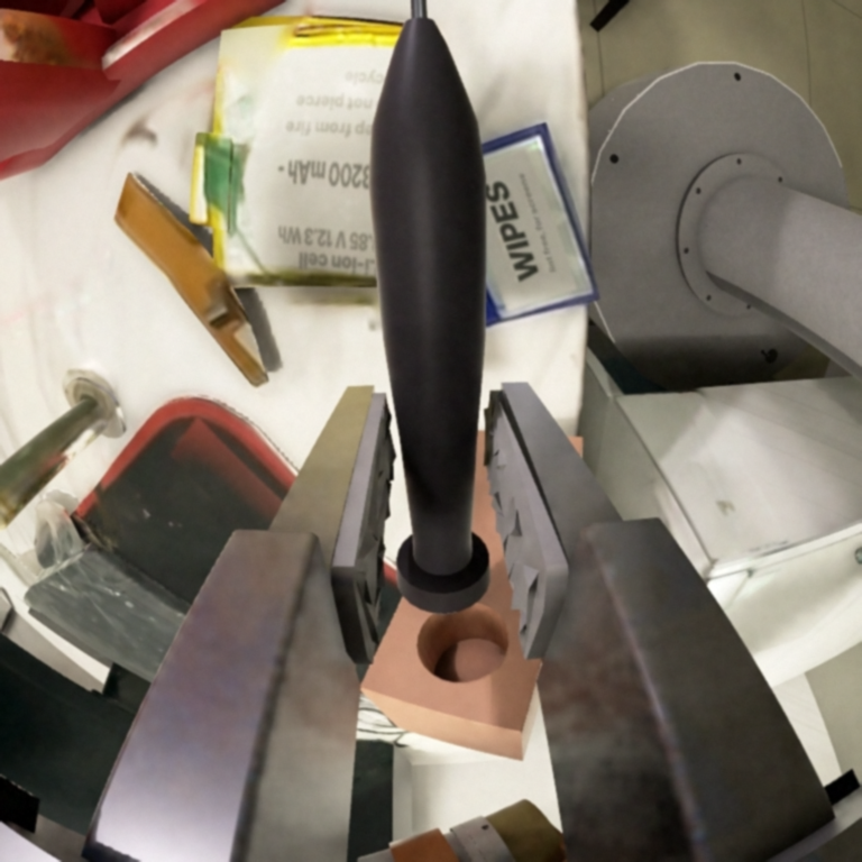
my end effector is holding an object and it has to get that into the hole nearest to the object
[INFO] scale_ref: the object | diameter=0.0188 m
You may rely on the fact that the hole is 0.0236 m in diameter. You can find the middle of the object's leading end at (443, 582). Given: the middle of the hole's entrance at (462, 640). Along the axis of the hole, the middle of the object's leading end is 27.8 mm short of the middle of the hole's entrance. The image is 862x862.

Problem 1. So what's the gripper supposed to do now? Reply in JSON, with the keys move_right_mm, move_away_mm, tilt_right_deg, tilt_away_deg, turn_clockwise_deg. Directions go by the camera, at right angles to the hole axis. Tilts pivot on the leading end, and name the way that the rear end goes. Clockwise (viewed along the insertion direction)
{"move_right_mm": 0.1, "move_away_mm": -0.3, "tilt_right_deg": -9, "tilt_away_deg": -2, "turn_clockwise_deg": 0}

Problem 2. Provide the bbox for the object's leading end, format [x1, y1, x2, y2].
[400, 550, 487, 618]

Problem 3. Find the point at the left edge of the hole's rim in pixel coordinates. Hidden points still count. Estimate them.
(417, 653)

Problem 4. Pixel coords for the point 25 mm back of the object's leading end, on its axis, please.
(440, 491)

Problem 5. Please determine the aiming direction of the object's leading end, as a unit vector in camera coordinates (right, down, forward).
[0.04, 0.85, 0.53]
